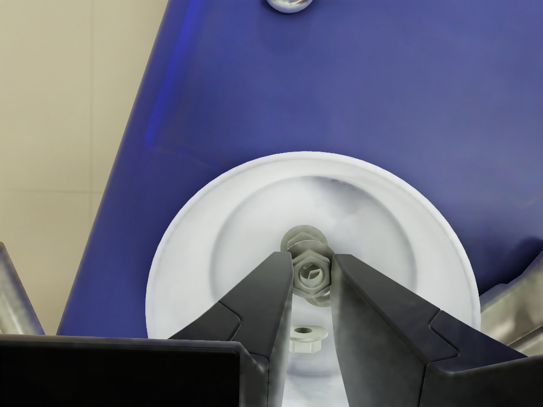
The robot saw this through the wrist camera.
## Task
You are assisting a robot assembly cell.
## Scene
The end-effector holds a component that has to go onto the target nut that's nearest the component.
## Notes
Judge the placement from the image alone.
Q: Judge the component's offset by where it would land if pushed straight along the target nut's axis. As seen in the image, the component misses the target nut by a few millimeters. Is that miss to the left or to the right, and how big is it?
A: To the right, 2 mm
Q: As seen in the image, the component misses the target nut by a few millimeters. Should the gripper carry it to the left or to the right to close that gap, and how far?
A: To the left, 2 mm
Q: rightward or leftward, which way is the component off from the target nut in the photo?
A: rightward
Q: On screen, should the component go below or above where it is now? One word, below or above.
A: above
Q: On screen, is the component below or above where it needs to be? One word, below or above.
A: below
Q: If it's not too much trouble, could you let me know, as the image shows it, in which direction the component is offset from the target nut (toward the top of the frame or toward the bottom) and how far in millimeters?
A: Toward the bottom of the frame, 1 mm
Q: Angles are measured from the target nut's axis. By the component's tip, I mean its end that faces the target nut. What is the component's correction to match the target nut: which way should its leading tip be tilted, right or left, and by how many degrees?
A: Right, 6 degrees
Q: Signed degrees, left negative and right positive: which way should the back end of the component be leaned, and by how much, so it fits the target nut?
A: -6°
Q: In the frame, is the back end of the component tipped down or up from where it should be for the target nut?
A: down
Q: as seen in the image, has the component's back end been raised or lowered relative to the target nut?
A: it's been lowered.
